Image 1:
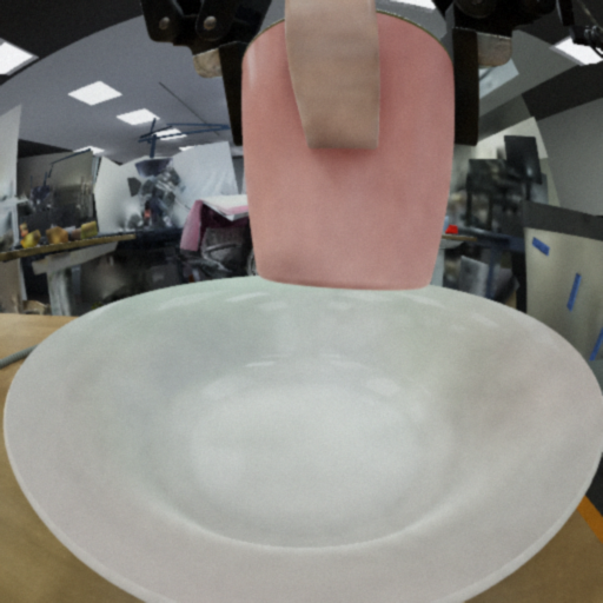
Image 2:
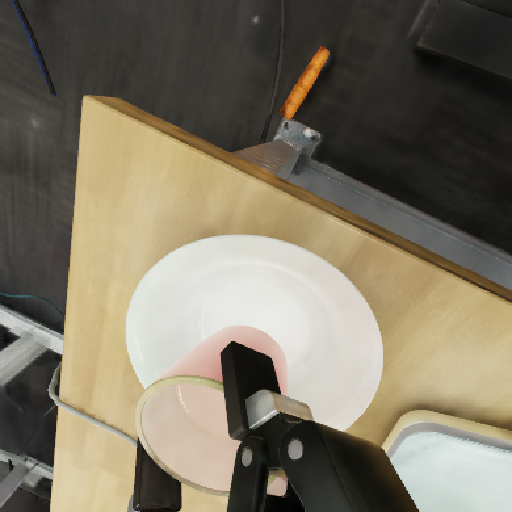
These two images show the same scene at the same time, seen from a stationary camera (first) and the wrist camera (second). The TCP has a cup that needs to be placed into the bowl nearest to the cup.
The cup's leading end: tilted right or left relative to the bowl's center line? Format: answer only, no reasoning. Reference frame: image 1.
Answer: left
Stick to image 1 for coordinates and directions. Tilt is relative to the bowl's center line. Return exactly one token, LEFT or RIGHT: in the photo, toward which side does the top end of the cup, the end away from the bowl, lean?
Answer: RIGHT
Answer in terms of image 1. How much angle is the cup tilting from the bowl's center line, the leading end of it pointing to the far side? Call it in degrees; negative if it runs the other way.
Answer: -5
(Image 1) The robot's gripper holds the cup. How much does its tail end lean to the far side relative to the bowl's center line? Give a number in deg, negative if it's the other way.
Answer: +5
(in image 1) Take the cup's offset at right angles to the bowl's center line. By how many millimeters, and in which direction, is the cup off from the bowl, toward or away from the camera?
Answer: 1.5 mm away from the camera
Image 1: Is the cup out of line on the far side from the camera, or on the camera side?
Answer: On the far side from the camera, 1.5 mm.
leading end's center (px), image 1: (343,280)
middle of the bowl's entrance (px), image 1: (304,317)
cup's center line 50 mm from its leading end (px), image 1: (348,117)
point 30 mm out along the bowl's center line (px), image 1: (304,213)
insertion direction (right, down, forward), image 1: [0.00, 0.97, 0.25]
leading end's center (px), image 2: (244,363)
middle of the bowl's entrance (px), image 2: (242,366)
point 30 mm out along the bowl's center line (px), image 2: (231,397)
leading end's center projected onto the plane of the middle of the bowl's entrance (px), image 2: (248,352)
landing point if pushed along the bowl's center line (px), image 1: (342,316)
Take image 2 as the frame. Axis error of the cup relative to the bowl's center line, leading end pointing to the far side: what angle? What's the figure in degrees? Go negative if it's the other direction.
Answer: +3
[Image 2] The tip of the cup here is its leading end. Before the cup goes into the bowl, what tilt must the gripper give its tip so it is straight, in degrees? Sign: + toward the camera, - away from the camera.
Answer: +3°
